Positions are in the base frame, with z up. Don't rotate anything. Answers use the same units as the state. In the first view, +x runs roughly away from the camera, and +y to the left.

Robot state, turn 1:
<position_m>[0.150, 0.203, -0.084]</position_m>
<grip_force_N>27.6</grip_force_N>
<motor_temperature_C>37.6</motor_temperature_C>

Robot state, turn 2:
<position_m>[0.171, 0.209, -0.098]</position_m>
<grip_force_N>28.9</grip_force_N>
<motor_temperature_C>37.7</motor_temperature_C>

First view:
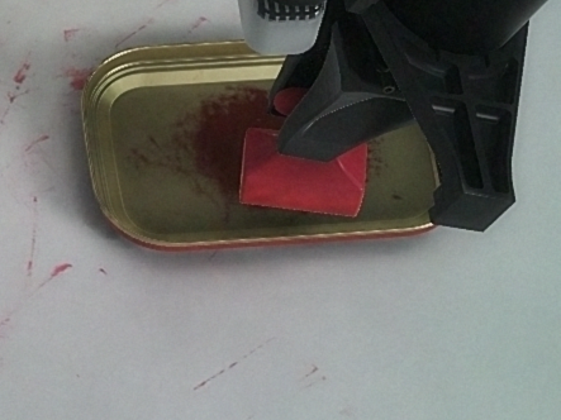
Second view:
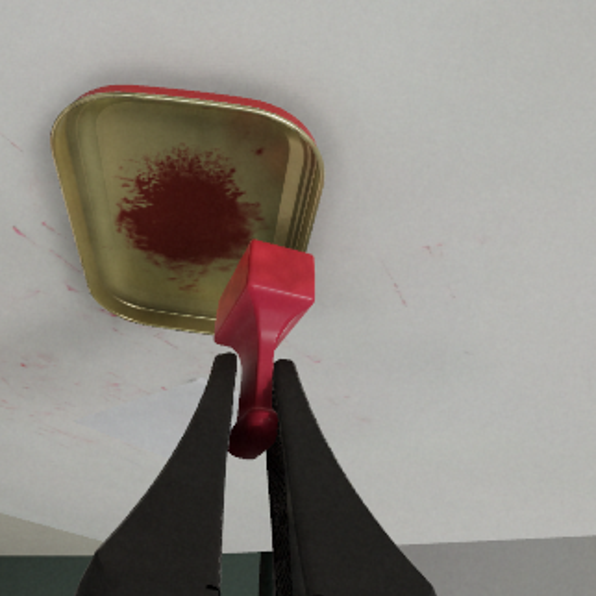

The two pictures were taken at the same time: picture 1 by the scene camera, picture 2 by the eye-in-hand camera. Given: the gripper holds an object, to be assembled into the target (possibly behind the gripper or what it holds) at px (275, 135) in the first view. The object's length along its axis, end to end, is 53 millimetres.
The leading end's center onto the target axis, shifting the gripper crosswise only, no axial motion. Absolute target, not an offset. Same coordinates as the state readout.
[0.199, 0.217, -0.098]

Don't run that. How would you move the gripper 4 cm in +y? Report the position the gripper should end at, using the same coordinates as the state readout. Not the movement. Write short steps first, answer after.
Now at [0.171, 0.209, -0.098]
Move by [0.000, 0.040, 0.000]
x: 0.171 + 0.000 = 0.171
y: 0.209 + 0.040 = 0.249
z: -0.098 + 0.000 = -0.098
Answer: [0.171, 0.249, -0.098]

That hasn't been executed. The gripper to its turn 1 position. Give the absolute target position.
[0.150, 0.203, -0.084]
